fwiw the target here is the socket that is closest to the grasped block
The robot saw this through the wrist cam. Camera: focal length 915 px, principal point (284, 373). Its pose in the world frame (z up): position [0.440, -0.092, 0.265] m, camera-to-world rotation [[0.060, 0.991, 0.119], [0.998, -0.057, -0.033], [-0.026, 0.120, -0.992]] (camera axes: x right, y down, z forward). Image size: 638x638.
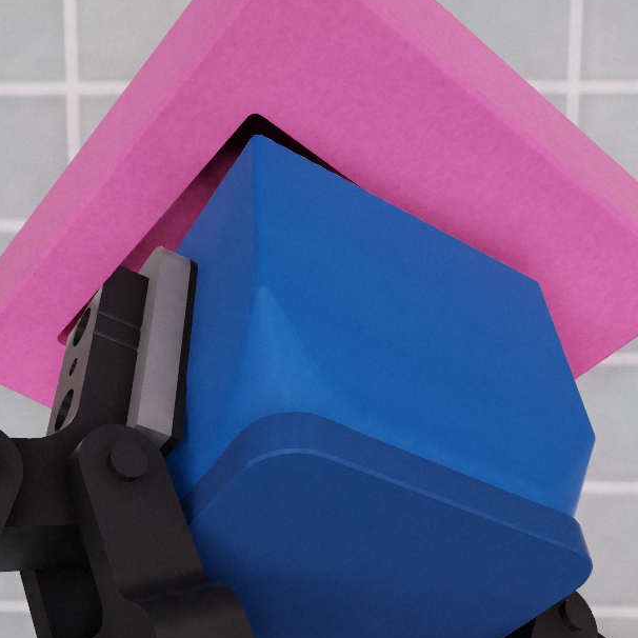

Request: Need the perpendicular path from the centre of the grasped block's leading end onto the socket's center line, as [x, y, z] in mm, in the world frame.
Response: [2.7, -5.7, -2.1]
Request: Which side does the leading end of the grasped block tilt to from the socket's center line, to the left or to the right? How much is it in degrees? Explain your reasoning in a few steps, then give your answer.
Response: Leading end at (311, 328)
50 mm back along its center line: (331, 548)
If it were straight, that would be at (323, 547)
The difference has a component of 7.8 px to the right
At about 6.54 px/mm, that's 7.8 / 6.54 = 1.2 mm
Its rear end leans asin(1.2 / 50) = 1° that way, so its leading end points to the left
=> 1° left
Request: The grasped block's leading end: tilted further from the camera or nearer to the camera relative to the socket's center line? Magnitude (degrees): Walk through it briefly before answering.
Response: If it were straight, the grasped block would be seen about 42° from end-on
It's seen about 43° from end-on
Its rear end leans 43 - 42 = 1° further from the camera, so its leading end points nearer to the camera
=> 1° nearer
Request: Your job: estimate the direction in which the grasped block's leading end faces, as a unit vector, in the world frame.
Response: [-0.62, -0.02, -0.78]
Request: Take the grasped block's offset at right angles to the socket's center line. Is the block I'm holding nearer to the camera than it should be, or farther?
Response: It's nearer than it should be.
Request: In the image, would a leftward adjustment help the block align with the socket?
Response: Yes
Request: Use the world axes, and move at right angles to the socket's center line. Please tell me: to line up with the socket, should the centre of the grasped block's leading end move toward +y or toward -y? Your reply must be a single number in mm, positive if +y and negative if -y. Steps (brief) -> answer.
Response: Move to the right ≈ -5.6 mm, along [0.02, 1.00, -0.02]
Move further from the camera ≈ 3.5 mm, along [0.79, -0.02, -0.62]
y: -5.6 × 1.0 + 3.5 × -0.02 = -5.7 mm
=> -5.7
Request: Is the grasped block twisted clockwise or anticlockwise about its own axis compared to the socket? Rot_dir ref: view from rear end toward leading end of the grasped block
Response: Anticlockwise
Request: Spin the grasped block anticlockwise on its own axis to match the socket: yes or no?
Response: No
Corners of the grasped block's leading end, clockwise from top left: (255, 130), (542, 283), (350, 467), (94, 371)
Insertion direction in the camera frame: [-0.02, -0.70, 0.71]
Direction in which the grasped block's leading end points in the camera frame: [-0.04, -0.71, 0.70]
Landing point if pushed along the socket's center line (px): (309, 306)
